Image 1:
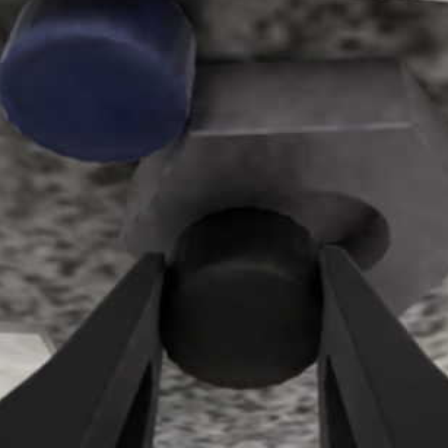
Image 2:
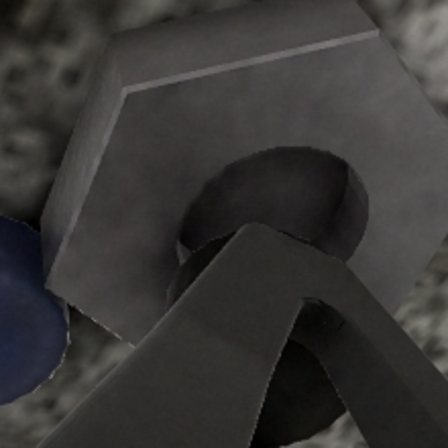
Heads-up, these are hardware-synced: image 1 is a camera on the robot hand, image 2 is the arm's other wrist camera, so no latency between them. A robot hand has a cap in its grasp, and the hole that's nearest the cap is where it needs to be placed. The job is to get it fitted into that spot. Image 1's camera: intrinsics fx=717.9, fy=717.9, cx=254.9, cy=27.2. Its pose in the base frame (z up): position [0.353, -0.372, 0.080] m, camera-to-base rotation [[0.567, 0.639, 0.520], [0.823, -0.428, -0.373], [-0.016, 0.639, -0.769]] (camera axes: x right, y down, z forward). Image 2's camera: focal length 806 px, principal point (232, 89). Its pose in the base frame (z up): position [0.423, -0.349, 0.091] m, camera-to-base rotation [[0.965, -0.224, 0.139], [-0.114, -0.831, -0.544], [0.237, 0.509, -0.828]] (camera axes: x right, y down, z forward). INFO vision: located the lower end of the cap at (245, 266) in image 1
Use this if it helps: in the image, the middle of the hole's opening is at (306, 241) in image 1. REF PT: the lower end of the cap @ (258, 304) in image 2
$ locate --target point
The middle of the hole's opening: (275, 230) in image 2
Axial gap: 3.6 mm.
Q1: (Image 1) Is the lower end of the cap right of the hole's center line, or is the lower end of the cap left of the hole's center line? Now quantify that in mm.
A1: 10 mm left
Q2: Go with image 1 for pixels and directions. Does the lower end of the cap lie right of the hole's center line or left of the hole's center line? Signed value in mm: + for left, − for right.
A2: 10
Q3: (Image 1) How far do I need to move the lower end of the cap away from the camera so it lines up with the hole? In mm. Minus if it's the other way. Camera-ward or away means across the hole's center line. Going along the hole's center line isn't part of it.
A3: -1
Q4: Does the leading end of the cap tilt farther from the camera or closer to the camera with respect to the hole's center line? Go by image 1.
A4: Farther
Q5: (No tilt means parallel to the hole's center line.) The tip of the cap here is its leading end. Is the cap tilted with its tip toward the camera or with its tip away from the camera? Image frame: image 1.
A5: It's tilted 16° with its tip away from the camera.
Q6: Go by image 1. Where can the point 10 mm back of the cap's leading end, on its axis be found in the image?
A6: (243, 315)
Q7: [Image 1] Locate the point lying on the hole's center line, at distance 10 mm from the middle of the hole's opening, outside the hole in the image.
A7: (308, 299)
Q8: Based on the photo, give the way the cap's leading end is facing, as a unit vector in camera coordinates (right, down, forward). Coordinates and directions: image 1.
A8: [0.01, -0.41, 0.91]
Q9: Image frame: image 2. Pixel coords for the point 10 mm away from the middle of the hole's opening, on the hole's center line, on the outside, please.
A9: (298, 284)
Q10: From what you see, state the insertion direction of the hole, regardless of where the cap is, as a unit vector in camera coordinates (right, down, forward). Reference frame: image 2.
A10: [-0.24, -0.51, 0.83]
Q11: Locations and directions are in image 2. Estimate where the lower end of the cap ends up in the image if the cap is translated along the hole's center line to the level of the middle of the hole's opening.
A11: (251, 285)
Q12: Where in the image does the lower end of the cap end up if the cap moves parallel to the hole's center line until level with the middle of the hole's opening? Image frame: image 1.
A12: (245, 246)
